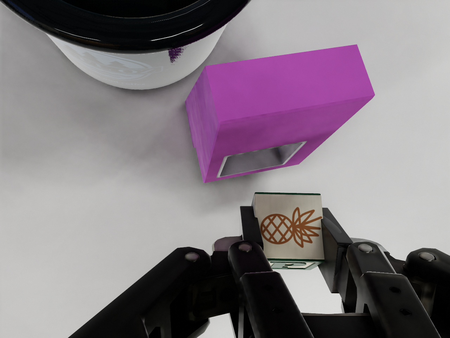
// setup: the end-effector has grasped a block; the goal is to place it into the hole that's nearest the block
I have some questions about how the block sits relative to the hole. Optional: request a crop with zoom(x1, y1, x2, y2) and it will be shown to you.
zoom(180, 120, 360, 300)
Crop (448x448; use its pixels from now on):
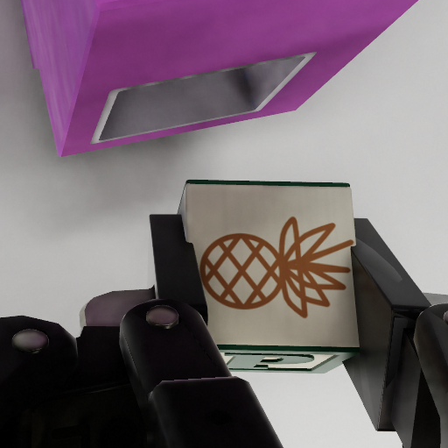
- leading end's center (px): (255,204)
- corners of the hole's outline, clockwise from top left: (118,91), (306,55), (254,110), (98,141)
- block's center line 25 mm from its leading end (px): (261,337)
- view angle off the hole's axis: 76.4°
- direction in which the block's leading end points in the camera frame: [0.02, -0.93, 0.38]
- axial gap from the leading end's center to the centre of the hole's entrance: 20.3 mm
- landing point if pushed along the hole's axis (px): (228,105)
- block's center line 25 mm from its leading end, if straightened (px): (290,335)

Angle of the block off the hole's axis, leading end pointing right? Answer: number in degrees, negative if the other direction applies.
12.3

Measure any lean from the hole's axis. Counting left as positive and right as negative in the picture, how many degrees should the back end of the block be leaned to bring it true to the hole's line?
-12.3°

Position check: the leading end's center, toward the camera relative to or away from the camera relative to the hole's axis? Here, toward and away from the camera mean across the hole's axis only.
away

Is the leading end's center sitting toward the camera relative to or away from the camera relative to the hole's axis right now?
away

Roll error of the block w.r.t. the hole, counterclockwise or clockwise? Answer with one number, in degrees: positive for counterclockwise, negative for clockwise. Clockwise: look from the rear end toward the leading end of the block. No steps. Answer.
5.4

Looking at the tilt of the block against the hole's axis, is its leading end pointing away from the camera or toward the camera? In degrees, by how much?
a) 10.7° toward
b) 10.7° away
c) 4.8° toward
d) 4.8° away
b

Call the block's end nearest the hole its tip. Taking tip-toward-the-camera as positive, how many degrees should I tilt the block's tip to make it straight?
10.7 degrees

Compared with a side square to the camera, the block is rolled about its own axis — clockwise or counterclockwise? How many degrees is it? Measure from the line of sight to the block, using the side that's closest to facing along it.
clockwise, 9.7°
